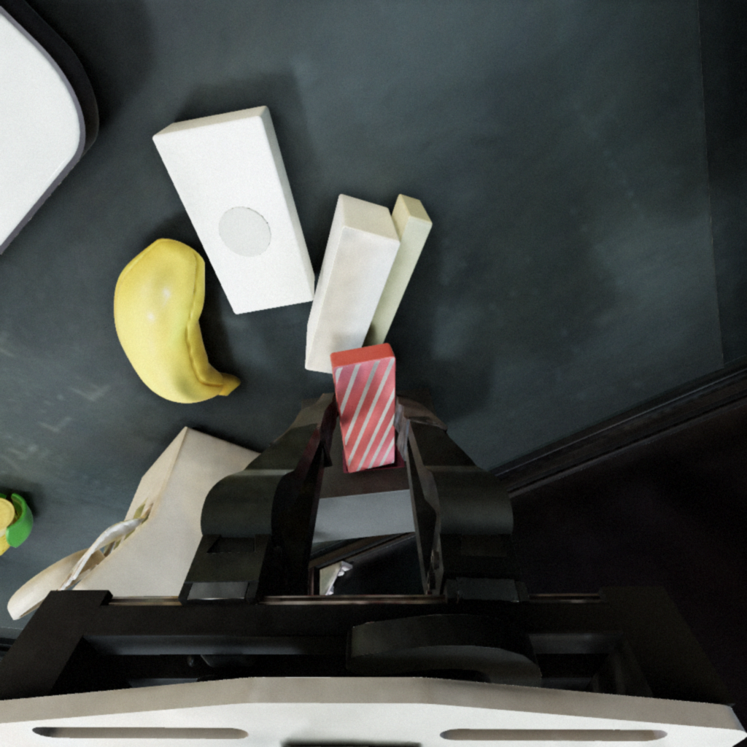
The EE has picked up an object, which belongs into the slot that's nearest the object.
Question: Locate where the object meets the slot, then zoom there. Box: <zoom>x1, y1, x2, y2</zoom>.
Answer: <zoom>270, 340, 460, 530</zoom>
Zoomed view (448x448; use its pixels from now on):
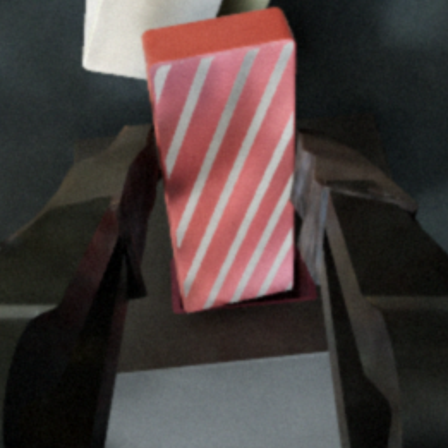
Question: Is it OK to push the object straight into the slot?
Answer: Not yet. Turn the object 8° clockwise, as seen from its rear end. Shift the object 2 mm to the right and 3 mm away from the viewer. Then push it straight in.
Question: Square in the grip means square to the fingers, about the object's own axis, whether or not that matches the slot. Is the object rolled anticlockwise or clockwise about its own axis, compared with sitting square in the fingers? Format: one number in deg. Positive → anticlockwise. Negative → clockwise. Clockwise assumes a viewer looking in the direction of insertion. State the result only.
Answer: +13
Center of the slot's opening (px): x=242, y=278
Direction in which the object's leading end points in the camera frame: [0.03, 0.72, 0.70]
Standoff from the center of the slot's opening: 2 mm
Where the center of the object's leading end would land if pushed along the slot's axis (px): x=235, y=290
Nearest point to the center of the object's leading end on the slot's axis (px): x=242, y=272
